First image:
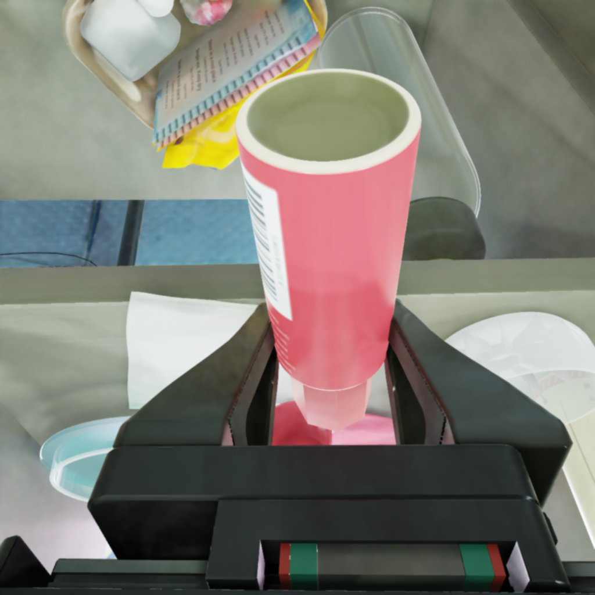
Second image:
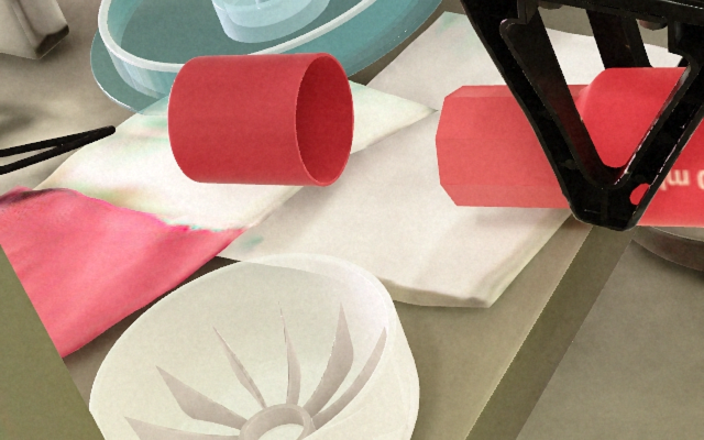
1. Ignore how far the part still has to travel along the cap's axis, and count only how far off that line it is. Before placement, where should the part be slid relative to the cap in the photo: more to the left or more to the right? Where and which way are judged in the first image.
It should be slid more to the left.
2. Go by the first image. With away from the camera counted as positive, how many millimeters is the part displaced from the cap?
-6.1 mm
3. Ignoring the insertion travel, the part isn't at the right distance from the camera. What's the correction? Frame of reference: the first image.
Move it farther from the camera.
